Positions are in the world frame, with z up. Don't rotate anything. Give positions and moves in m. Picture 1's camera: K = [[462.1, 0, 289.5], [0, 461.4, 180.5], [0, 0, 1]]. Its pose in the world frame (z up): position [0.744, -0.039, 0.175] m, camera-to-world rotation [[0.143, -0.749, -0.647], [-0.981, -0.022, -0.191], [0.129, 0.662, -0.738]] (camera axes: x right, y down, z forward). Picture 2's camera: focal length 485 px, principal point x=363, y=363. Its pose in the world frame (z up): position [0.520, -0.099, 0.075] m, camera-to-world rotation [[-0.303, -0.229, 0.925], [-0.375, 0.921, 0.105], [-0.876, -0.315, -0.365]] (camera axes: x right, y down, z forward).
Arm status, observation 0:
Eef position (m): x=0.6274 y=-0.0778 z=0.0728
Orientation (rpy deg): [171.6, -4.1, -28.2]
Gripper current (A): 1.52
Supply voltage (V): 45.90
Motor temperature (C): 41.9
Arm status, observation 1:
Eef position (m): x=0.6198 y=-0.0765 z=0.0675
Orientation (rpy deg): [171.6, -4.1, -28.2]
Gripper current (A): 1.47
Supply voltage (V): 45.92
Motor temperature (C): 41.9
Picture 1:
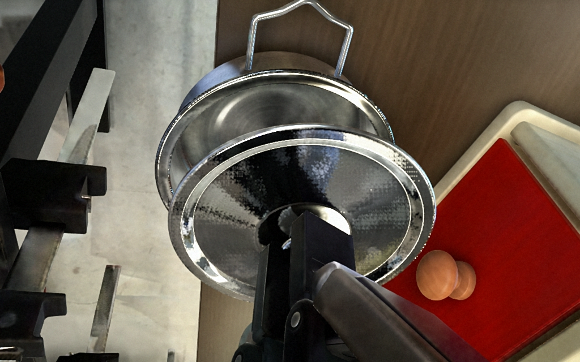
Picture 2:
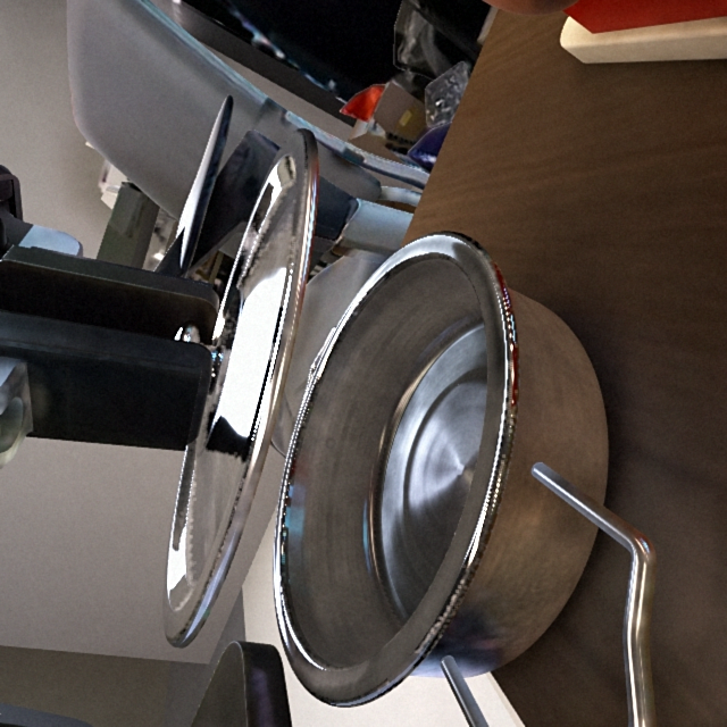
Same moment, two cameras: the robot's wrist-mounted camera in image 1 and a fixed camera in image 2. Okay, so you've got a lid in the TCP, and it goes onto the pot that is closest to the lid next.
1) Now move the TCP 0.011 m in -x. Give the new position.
x=0.6088 y=-0.0765 z=0.0675
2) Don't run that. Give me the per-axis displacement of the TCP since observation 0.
x=-0.0076 y=0.0013 z=-0.0053
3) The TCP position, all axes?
x=0.6198 y=-0.0765 z=0.0675
